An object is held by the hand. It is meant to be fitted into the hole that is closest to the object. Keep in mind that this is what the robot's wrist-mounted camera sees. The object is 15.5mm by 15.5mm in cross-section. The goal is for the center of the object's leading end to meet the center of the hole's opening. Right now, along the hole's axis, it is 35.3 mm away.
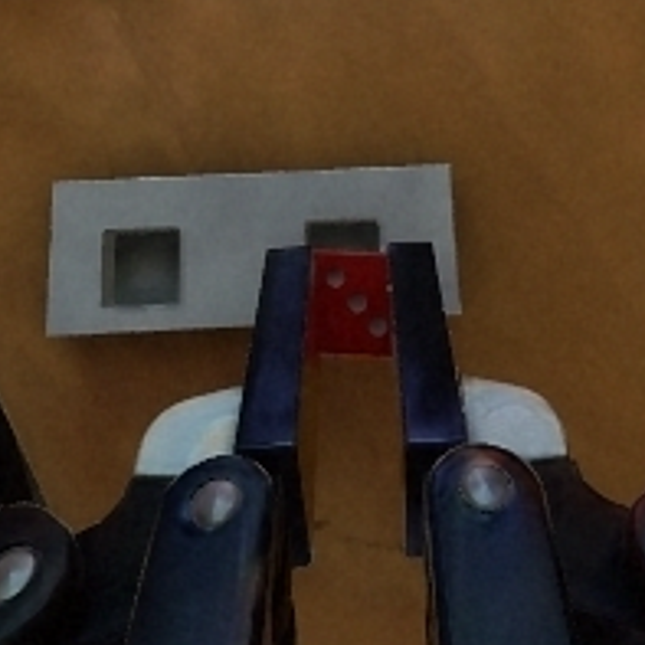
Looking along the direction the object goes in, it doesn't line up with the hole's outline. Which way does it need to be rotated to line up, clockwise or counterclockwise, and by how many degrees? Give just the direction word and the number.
counterclockwise 6
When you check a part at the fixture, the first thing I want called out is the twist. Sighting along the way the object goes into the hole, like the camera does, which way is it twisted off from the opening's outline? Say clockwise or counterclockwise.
clockwise
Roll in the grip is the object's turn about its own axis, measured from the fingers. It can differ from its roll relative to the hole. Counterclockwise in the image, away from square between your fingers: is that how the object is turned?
No
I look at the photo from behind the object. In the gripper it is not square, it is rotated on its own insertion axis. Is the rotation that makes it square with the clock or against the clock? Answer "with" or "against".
against
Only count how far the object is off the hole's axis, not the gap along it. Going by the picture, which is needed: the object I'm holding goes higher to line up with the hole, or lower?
higher
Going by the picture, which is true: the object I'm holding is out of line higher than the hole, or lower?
lower
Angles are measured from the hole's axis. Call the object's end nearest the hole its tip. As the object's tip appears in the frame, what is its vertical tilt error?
Tip tilted down
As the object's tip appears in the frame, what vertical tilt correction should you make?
Tip tilted up
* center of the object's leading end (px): (360,312)
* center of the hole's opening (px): (343,256)
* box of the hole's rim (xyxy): [303, 216, 383, 298]
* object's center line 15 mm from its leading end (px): (356,301)
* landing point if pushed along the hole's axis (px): (357,305)
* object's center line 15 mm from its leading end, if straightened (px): (361,316)
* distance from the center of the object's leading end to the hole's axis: 11.0 mm
